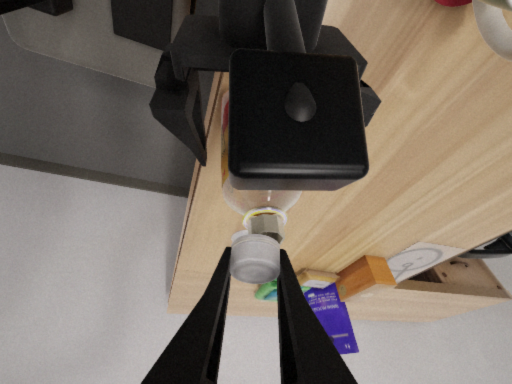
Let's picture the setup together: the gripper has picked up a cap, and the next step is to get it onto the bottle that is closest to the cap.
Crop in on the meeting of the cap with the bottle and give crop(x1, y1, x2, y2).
crop(210, 160, 330, 280)
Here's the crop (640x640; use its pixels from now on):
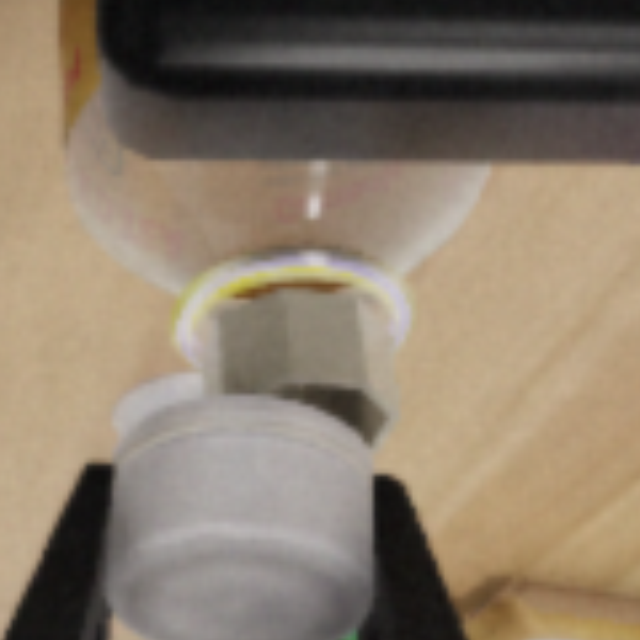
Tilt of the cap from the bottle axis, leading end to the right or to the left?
right
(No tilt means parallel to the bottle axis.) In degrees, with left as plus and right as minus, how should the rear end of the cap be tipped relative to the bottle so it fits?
-4°
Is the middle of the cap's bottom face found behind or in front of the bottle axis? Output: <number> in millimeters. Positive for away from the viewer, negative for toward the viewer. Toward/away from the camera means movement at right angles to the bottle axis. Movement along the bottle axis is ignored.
-5.4
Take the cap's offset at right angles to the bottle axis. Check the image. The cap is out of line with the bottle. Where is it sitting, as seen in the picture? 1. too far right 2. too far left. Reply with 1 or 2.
2
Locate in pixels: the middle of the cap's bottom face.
(242, 472)
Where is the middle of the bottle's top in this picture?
(303, 427)
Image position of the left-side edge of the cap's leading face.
(112, 473)
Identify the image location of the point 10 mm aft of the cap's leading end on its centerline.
(240, 553)
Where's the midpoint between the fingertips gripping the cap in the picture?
(241, 492)
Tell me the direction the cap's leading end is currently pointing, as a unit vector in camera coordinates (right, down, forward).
[0.03, -0.69, 0.72]
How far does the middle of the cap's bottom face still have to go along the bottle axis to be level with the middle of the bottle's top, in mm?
8.1 mm
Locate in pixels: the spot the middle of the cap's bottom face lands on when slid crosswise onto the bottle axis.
(309, 489)
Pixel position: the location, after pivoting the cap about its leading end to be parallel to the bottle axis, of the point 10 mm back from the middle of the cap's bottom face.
(247, 556)
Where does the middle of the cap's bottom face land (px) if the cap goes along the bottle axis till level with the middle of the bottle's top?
(239, 409)
